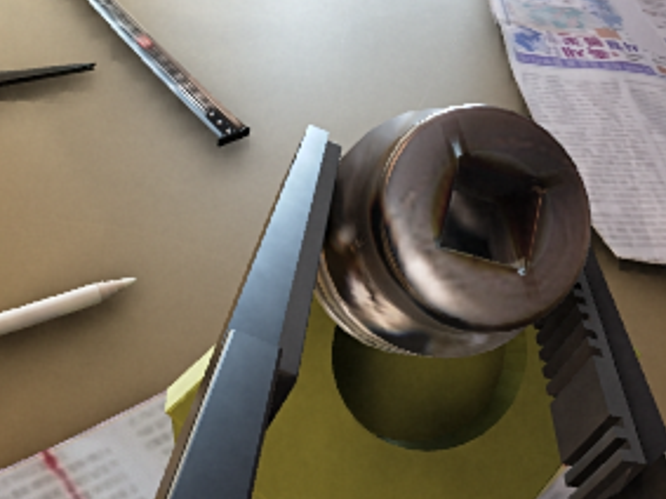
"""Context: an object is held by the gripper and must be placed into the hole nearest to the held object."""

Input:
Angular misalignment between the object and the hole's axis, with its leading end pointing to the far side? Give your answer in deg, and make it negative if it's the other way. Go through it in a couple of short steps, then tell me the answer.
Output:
Leading end at (411, 244)
30 mm back along its center line: (471, 222)
If it were straight, that would be at (471, 230)
The difference has a component of 0.5 px to the far side
At about 6.01 px/mm, that's 0.5 / 6.01 = 0.1 mm
Its tail end leans asin(0.1 / 30) = 0° that way
=> 0
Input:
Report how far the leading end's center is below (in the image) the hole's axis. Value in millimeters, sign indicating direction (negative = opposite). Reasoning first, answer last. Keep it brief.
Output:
Leading end at (411, 244), hole at (434, 353)
Gap along the axis ≈ 18.8 mm
Pushed straight in, it lands at (384, 250)
Its miss has a component of 102.0 px toward the top of the picture
Scale that way ≈ 4.46 px/mm
Offset = 102.0 / 4.46 = 22.9 mm
=> -22.9
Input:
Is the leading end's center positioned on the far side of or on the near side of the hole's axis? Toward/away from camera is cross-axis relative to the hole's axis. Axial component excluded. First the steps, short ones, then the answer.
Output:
Leading end at (411, 244), hole at (434, 353)
Gap along the axis ≈ 18.8 mm
Pushed straight in, it lands at (384, 250)
Its miss has a component of 51.1 px to the near side
Scale that way ≈ 4.42 px/mm
Offset = 51.1 / 4.42 = 11.6 mm
=> Near side
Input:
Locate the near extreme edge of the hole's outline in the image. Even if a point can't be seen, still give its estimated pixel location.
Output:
(331, 352)
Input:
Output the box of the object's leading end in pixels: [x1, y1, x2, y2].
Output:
[300, 139, 511, 353]
